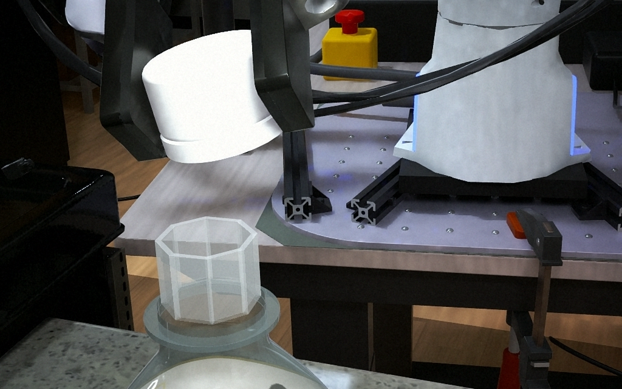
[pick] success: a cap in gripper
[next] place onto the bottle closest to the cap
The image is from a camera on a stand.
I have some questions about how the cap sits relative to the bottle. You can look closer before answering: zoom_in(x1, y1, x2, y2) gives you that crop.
zoom_in(40, 0, 360, 320)
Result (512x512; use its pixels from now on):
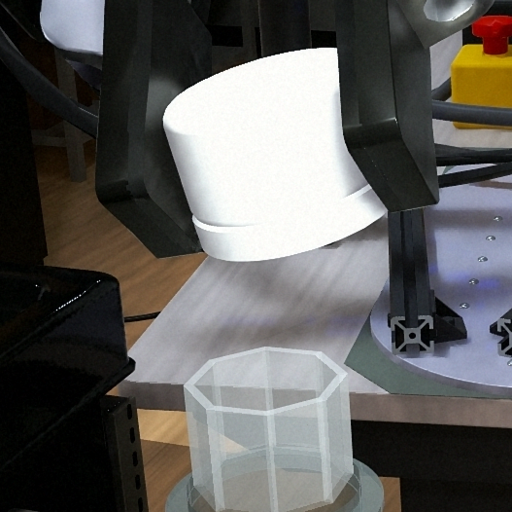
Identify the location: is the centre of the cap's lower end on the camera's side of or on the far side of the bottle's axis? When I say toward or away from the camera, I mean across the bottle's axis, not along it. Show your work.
Bottom at [301, 215], bottle at [265, 379]
Gap along the axis ≈ 25.2 mm
Pushed straight on, it lands at [312, 378]
Its miss has a component of 2.6 px towards the camera
Scale that way ≈ 2.89 px/mm
Offset = 2.6 / 2.89 = 0.9 mm
=> camera's side
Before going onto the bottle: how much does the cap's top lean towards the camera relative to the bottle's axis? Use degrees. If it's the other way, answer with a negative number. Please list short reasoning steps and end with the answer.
If it were straight, the cap would be seen about 71° from end-on
It's seen about 71° from end-on
Its top leans 71 - 71 = 0°
=> 0
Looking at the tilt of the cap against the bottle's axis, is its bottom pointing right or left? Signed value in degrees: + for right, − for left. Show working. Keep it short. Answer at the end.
Bottom at [301, 215]
10 mm back along its center line: [281, 149]
If it were straight, that would be at [297, 146]
The difference has a component of 16.4 px left
At about 7.3 px/mm, that's 16.4 / 7.3 = 2.2 mm
Its top leans asin(2.2 / 10) = 13° that way, so its bottom points right
=> 13
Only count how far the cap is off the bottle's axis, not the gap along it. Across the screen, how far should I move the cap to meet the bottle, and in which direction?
6.8 mm to the left
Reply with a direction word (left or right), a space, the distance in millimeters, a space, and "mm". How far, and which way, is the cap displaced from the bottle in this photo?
right 6.8 mm
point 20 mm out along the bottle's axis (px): [255, 251]
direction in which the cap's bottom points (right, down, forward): [0.25, 0.88, 0.41]
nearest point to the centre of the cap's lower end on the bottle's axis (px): [253, 216]
